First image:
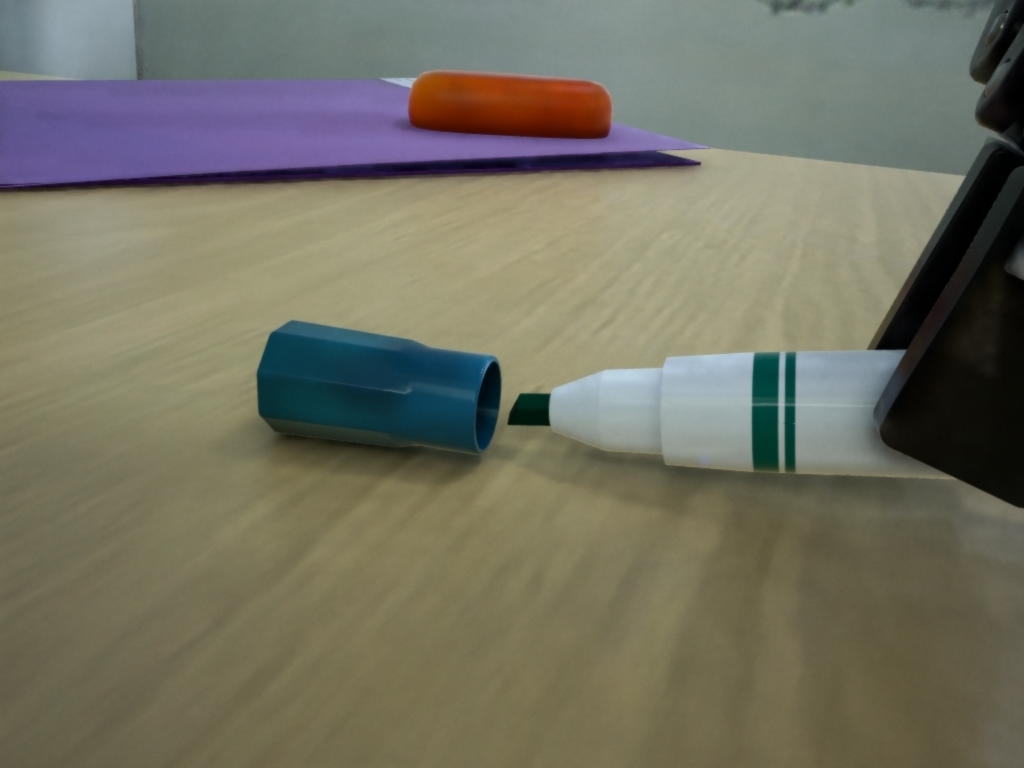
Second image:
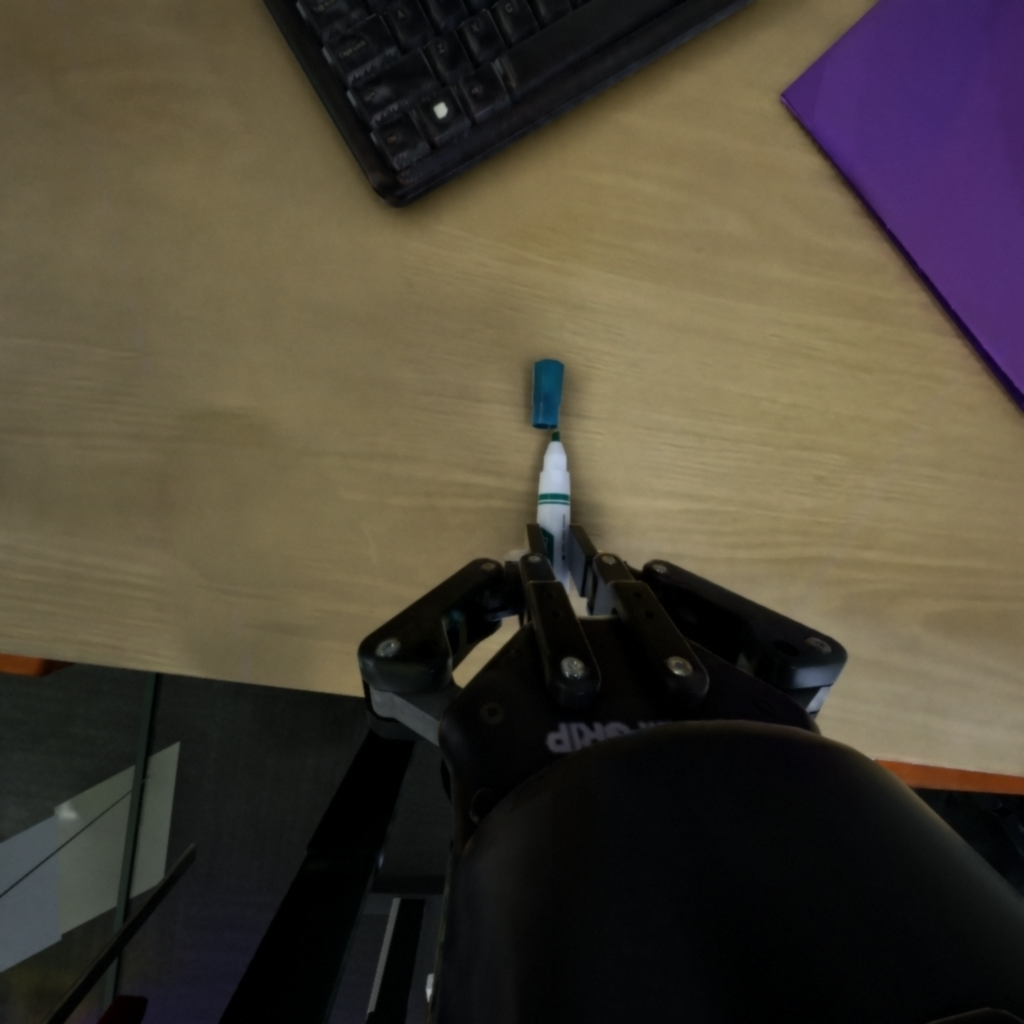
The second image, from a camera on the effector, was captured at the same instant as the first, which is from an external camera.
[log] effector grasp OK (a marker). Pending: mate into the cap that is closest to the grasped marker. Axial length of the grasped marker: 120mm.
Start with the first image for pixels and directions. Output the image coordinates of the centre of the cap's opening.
[488, 405]

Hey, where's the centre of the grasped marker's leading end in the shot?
[506, 412]

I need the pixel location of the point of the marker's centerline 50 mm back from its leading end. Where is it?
[850, 416]

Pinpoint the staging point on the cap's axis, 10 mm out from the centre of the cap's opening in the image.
[555, 415]

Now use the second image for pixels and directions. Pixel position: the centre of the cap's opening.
[545, 426]

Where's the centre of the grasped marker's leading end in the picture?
[556, 430]

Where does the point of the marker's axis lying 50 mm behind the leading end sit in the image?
[554, 519]

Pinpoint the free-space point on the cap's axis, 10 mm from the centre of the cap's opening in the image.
[543, 444]

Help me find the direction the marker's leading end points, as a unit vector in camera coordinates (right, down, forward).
[0.04, -0.99, 0.10]

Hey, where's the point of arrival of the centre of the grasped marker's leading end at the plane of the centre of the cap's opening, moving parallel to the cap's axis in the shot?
[556, 428]

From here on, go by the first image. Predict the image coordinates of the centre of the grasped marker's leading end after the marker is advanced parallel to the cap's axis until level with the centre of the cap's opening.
[500, 411]

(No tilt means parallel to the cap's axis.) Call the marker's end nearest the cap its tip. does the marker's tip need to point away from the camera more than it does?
no

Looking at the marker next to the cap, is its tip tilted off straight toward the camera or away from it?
Its tip is tilted off away from the camera.

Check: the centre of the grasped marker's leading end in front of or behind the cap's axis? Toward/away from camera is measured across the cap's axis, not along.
Behind

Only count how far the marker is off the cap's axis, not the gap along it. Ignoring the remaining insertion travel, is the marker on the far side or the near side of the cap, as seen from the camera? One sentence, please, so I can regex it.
It is on the far side.

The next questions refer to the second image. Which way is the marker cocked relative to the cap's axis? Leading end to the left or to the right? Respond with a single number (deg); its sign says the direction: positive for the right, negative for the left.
-2

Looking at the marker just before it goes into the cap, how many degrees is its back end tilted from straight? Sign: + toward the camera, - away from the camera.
+7°

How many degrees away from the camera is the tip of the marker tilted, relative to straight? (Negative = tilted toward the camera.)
7°

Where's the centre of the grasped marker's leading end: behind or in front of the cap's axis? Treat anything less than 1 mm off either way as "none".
Behind

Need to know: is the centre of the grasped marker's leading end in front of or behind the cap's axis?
Behind
